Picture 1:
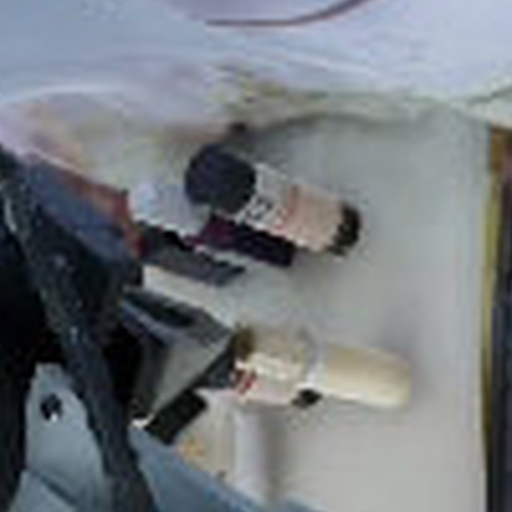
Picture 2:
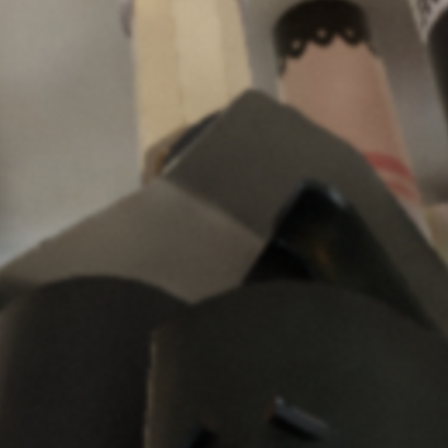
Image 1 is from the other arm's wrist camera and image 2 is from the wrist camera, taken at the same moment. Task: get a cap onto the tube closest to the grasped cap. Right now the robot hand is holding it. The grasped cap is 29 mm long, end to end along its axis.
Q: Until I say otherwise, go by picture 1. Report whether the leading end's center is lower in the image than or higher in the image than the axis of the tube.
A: Lower
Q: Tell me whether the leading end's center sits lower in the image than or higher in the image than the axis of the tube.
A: Lower
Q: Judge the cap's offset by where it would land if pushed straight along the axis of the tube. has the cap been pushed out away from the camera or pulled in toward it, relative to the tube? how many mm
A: pushed out away from the camera, 2 mm
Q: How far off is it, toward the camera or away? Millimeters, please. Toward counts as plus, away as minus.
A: -2 mm
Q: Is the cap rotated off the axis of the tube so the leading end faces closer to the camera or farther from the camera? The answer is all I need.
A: Closer
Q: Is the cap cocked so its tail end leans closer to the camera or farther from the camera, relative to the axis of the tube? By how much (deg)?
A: 11° farther
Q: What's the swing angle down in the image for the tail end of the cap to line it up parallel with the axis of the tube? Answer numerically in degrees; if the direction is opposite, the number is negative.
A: -5
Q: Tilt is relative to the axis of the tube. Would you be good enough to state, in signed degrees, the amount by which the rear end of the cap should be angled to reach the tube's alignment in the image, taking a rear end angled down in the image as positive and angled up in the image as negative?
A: -5°
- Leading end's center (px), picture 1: (221, 359)
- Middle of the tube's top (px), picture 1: (241, 342)
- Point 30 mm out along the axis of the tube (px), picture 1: (172, 324)
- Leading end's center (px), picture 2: (236, 163)
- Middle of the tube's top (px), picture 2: (202, 167)
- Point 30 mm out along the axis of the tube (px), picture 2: (228, 413)
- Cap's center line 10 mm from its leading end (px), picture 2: (266, 233)
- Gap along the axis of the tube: 5 mm
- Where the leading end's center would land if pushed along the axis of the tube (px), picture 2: (232, 131)
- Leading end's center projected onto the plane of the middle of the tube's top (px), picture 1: (232, 362)
